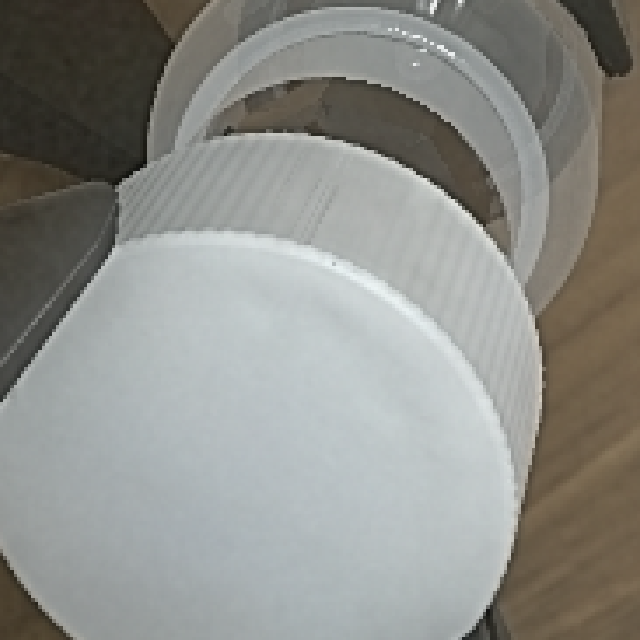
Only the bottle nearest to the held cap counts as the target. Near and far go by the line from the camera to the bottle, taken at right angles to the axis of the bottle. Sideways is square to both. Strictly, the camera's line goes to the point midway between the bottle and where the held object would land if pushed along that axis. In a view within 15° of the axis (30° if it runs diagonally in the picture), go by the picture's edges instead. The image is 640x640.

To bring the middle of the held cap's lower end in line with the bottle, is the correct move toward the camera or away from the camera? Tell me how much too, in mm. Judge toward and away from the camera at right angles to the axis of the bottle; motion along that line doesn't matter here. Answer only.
Away, 2 mm

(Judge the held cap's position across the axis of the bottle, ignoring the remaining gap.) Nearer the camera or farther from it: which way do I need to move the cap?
Farther from it.

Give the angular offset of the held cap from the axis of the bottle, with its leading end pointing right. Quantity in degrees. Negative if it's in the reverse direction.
1

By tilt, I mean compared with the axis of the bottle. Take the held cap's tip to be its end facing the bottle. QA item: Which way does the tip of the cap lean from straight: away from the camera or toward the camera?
The tip leans 5° toward the camera.

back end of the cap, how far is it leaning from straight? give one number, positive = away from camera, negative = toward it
+5°

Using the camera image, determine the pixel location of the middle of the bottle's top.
(335, 247)

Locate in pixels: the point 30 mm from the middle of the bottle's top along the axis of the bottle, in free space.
(279, 377)

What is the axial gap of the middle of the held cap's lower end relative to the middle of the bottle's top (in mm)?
32 mm

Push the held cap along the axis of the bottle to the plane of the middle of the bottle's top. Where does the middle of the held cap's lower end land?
(349, 232)
